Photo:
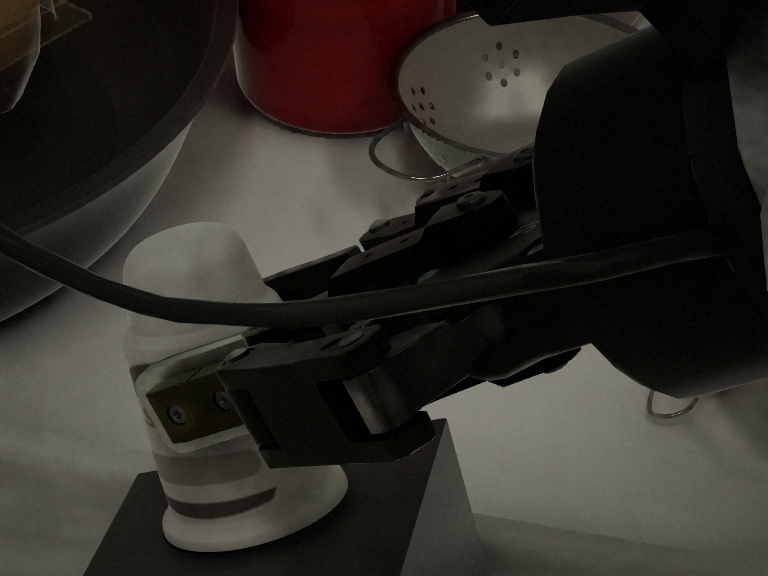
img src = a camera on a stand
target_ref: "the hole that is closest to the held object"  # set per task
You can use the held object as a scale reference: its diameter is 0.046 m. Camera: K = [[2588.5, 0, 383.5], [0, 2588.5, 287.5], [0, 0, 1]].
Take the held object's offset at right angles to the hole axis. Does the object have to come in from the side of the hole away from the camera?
No
